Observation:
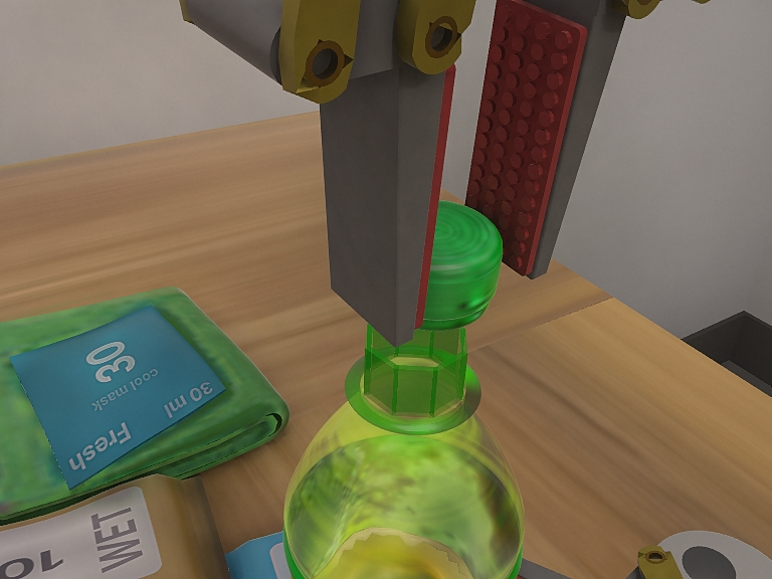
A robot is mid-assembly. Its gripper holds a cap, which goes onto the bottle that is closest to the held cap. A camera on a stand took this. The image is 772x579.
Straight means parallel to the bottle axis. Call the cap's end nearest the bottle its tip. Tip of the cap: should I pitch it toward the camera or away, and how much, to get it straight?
Toward, 5.4°

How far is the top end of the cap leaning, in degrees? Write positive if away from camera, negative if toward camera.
-5.4°

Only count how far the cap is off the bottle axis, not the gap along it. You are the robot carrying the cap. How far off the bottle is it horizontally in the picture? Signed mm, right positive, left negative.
+2.2 mm

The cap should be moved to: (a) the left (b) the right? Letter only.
a

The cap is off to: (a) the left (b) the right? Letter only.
b

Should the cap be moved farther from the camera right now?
No

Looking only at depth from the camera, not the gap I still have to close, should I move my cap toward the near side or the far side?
Toward the near side.
